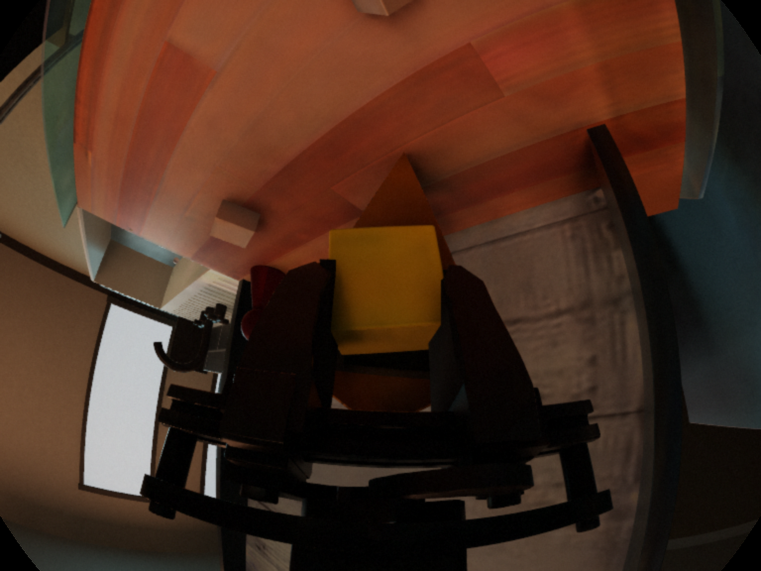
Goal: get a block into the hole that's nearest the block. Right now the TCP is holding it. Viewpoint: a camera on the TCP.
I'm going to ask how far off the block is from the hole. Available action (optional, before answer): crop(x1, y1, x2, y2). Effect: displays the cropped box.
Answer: crop(260, 200, 470, 410)
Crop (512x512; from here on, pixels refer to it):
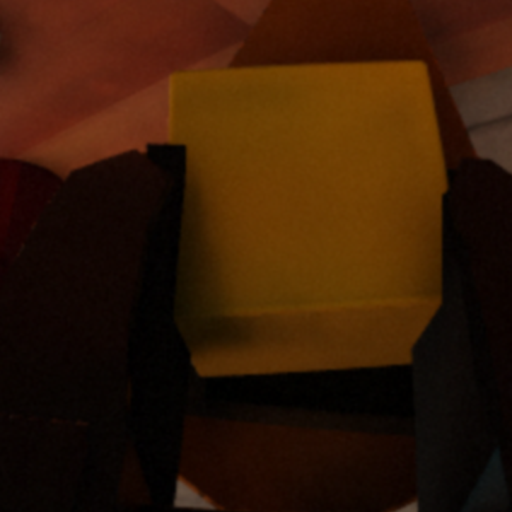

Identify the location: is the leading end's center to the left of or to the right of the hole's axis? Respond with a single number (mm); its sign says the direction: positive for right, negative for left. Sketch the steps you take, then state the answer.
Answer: Leading end at (301, 270), hole at (314, 292)
Gap along the axis ≈ 3.6 mm
Pushed straight in, it lands at (302, 278)
Its miss has a component of 10.8 px left
Scale that way ≈ 7.01 px/mm
Offset = 10.8 / 7.01 = 1.5 mm
=> -1.5

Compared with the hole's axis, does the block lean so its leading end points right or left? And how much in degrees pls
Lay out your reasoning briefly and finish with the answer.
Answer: Leading end at (301, 270)
20 mm back along its center line: (306, 211)
If it were straight, that would be at (293, 213)
The difference has a component of 12.9 px right
At about 8.77 px/mm, that's 12.9 / 8.77 = 1.5 mm
Its back end leans asin(1.5 / 20) = 4° that way, so its leading end points left
=> 4° left

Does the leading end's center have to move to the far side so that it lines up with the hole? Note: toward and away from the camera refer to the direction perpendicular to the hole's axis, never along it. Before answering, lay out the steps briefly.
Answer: Leading end at (301, 270), hole at (314, 292)
Gap along the axis ≈ 3.6 mm
Pushed straight in, it lands at (302, 278)
Its miss has a component of 15.7 px to the far side
Scale that way ≈ 6.66 px/mm
Offset = 15.7 / 6.66 = 2.4 mm
=> no

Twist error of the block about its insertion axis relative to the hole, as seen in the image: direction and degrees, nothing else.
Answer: counterclockwise 10°

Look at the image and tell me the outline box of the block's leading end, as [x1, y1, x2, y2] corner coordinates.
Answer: [193, 171, 417, 377]

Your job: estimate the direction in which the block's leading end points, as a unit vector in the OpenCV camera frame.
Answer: [-0.02, 0.41, 0.91]

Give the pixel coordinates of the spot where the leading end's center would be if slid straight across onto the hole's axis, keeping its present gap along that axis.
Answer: (313, 284)
